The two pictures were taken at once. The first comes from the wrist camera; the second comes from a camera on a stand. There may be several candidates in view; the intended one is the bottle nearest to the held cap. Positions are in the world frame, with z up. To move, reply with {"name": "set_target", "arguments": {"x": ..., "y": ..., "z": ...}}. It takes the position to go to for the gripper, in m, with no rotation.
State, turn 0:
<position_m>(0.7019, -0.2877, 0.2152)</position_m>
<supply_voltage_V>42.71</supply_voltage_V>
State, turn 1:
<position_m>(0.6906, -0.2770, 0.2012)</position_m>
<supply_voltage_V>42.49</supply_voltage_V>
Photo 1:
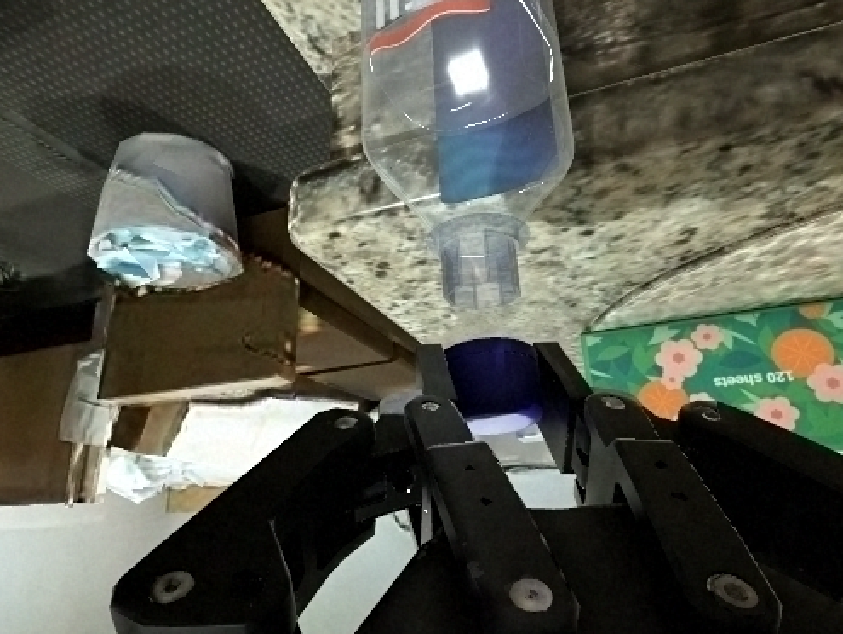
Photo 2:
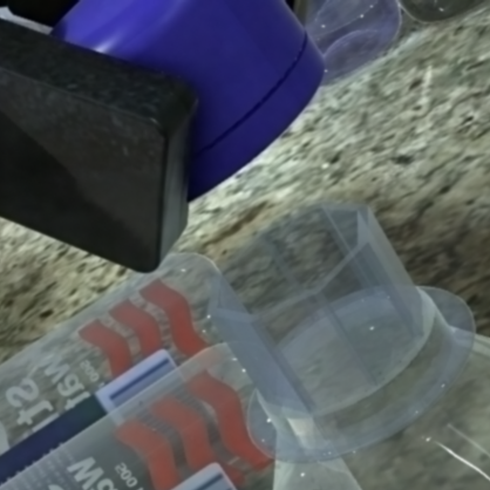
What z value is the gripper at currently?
0.2012
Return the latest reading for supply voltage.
42.49 V
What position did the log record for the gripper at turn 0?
(0.7019, -0.2877, 0.2152)
